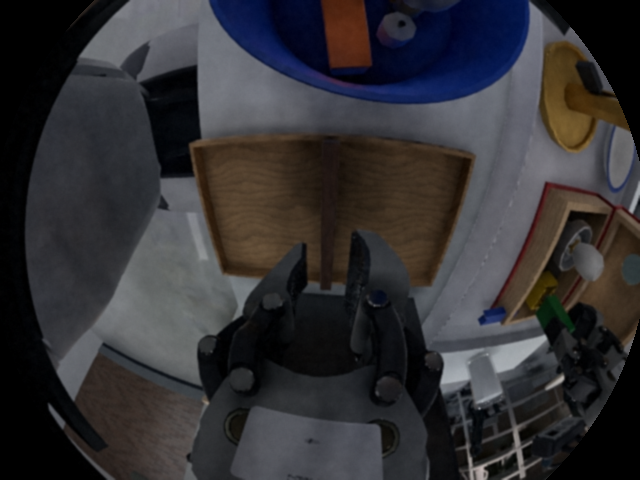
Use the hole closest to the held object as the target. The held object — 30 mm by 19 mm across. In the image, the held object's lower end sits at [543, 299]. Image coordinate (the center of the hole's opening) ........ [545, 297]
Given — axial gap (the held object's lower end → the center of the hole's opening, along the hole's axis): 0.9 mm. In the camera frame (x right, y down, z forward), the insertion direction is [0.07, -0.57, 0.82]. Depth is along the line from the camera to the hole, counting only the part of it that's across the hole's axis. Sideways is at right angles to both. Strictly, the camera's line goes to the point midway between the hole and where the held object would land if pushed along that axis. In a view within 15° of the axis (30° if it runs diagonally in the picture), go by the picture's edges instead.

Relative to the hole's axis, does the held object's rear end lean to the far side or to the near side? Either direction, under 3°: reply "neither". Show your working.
If it were straight, the held object would be seen about 69° from end-on
It's seen about 68° from end-on
Its rear end leans 69 - 68 = 1° to the near side, so its leading end points to the far side
=> neither
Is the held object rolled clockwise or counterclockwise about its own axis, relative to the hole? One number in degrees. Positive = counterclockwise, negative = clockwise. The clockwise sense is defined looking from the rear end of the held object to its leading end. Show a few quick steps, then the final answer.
Across its leading end, its midline runs from [538, 305] to [547, 292]
Matched to the hole, that would run from [538, 305] to [547, 292]
So it's rolled about 0°
=> 0
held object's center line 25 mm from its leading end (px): [552, 315]
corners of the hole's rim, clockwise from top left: [546, 288], [557, 285], [543, 305], [533, 308]
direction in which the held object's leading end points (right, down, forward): [0.10, -0.58, 0.81]
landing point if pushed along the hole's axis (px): [543, 298]
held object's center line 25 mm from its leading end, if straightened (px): [553, 315]
